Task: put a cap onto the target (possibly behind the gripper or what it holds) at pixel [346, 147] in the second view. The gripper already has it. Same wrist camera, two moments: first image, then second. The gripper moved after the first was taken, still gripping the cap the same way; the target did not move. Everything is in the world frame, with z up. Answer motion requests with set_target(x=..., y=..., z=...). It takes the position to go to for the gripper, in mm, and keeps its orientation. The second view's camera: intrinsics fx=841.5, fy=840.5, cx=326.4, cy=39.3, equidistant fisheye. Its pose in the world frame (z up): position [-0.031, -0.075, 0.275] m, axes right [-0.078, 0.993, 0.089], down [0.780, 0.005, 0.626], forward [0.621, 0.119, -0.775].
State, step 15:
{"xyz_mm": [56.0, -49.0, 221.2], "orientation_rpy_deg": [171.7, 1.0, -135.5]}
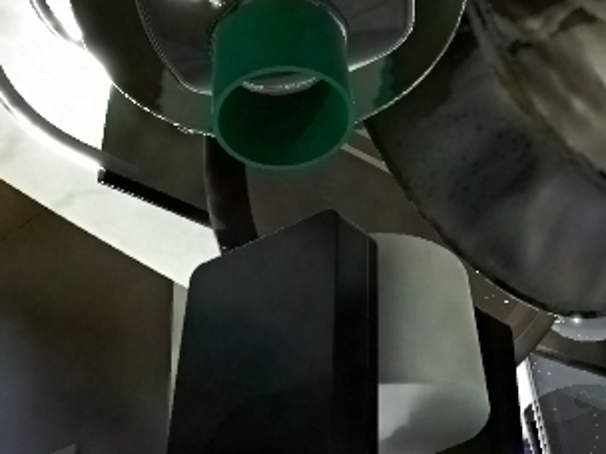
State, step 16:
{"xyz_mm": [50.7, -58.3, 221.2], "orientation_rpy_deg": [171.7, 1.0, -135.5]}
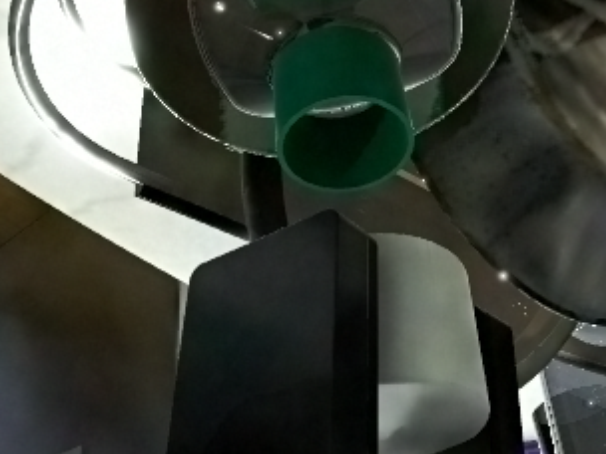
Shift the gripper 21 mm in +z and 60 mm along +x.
set_target(x=110.7, y=-58.3, z=242.2)

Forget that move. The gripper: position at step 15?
[56.0, -49.0, 221.2]
